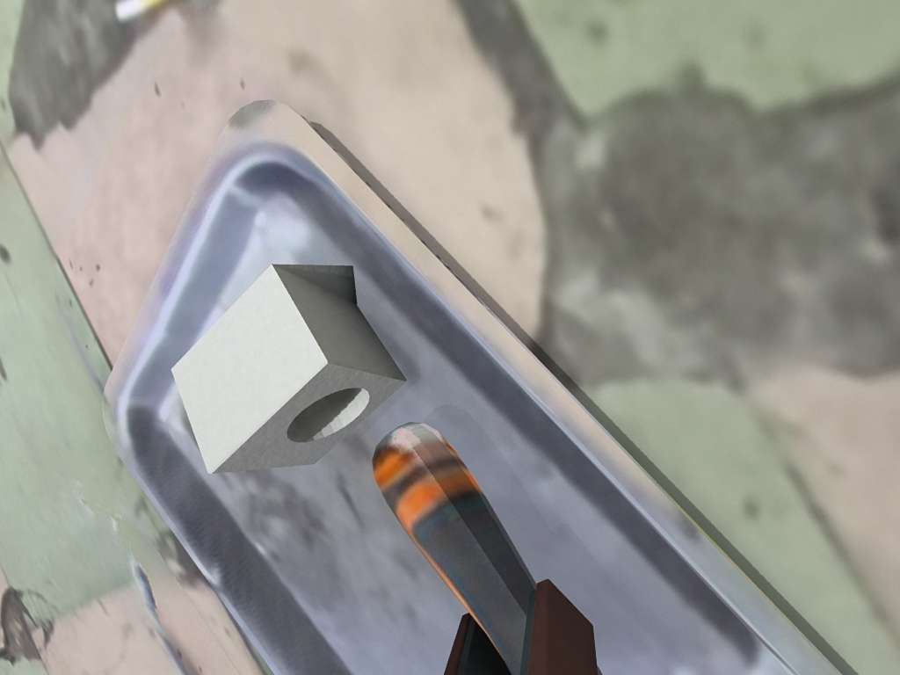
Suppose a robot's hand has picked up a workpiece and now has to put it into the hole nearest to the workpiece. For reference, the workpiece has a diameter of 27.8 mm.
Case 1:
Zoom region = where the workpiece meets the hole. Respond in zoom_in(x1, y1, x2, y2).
zoom_in(120, 205, 590, 675)
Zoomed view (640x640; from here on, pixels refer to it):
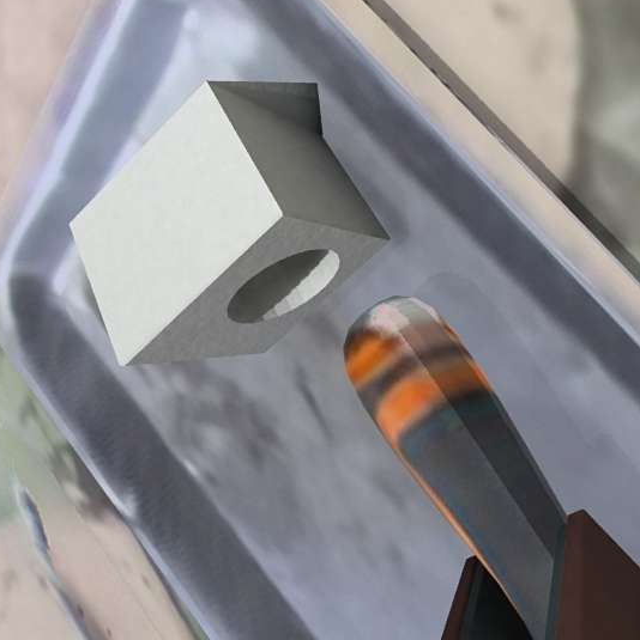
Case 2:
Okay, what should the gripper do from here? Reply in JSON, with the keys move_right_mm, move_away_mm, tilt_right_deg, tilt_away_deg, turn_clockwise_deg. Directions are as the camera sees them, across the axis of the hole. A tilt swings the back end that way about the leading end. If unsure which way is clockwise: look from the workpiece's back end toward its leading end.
{"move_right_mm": -14.8, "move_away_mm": -0.6, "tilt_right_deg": -4, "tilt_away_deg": -14, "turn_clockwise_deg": 0}
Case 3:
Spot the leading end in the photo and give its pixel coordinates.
(369, 309)
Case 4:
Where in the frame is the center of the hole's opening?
(286, 287)
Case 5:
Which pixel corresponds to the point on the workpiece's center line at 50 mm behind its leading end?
(489, 485)
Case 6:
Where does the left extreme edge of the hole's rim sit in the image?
(230, 319)
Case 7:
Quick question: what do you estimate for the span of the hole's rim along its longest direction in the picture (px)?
126 px
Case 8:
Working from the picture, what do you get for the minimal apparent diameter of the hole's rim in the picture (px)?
50 px
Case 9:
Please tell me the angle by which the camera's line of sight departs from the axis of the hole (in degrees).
65 deg
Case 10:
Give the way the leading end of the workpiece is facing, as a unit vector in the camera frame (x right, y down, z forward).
[-0.59, -0.79, 0.18]
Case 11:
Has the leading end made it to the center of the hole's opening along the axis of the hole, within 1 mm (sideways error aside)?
No
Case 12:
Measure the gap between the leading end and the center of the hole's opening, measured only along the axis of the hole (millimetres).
16.4 mm
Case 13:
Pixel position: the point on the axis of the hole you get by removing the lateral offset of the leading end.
(315, 341)
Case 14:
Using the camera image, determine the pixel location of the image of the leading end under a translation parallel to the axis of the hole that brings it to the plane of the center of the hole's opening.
(338, 258)
